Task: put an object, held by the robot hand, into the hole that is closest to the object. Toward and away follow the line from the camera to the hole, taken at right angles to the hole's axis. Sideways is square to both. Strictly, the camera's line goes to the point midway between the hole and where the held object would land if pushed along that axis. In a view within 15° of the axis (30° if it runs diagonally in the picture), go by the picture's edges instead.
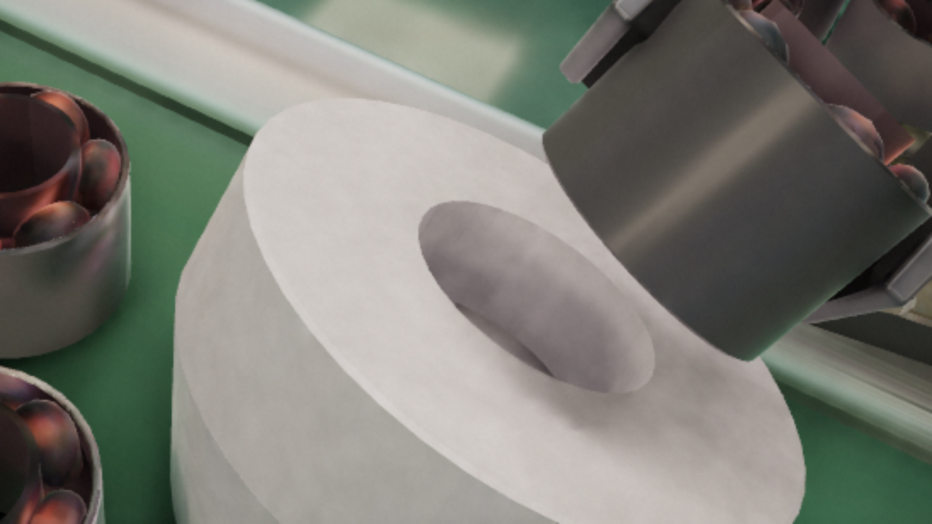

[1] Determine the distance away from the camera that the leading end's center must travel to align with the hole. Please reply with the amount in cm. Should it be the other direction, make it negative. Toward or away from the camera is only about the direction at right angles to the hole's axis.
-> 1.1
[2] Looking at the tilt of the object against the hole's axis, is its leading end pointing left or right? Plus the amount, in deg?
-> Left, 11°
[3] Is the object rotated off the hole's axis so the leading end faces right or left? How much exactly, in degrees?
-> Left, 11°
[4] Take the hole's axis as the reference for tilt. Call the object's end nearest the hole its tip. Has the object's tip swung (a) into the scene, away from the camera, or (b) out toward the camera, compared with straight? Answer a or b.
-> b
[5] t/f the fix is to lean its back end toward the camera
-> true
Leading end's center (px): [647, 243]
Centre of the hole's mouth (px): [538, 290]
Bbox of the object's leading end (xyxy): [539, 132, 753, 362]
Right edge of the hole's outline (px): [652, 375]
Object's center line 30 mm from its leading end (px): [805, 103]
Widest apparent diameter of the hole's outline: 279 px
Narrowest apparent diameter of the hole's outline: 122 px
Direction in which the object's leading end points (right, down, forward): [-0.68, 0.66, 0.32]
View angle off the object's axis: 79°
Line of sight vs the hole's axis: 64°
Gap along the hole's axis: 2.2 cm
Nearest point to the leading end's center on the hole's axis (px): [613, 188]
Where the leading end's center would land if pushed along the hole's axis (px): [566, 348]
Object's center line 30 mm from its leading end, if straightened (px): [772, 81]
